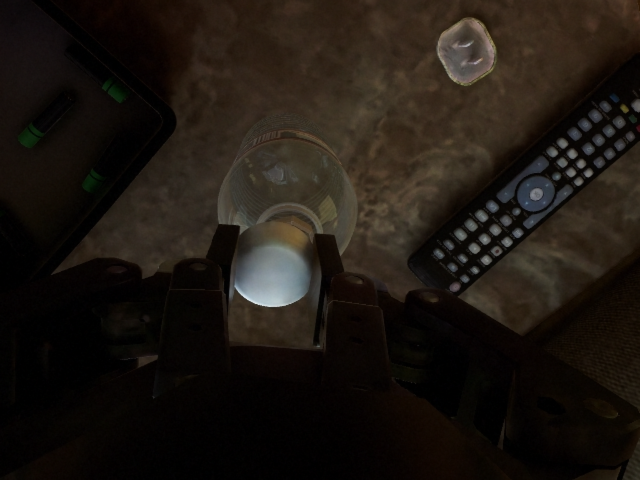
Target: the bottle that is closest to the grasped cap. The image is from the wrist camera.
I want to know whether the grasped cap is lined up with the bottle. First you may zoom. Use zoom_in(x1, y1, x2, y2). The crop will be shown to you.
zoom_in(170, 130, 380, 340)
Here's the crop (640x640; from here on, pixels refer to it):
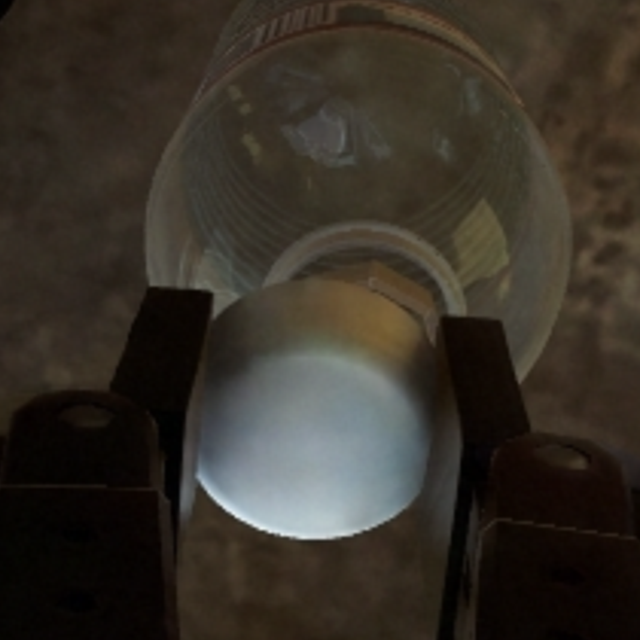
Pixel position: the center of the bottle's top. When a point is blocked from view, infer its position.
x=363, y=360
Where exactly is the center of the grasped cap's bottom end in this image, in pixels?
x=316, y=385
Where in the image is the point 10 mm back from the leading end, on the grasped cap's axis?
x=313, y=441
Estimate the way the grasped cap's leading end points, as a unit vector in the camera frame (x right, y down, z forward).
[-0.03, -0.54, 0.84]
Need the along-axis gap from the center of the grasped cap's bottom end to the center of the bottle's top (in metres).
0.0310 m
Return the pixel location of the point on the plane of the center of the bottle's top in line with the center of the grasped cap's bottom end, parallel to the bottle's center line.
x=320, y=298
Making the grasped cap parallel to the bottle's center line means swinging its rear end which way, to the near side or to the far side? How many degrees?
Near side, 14°
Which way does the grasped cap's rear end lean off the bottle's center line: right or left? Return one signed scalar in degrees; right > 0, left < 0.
-1
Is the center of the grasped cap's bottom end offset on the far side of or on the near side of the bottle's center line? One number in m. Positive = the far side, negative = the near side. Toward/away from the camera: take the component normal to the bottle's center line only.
-0.0080
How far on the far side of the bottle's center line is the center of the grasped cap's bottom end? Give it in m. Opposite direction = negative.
-0.0080
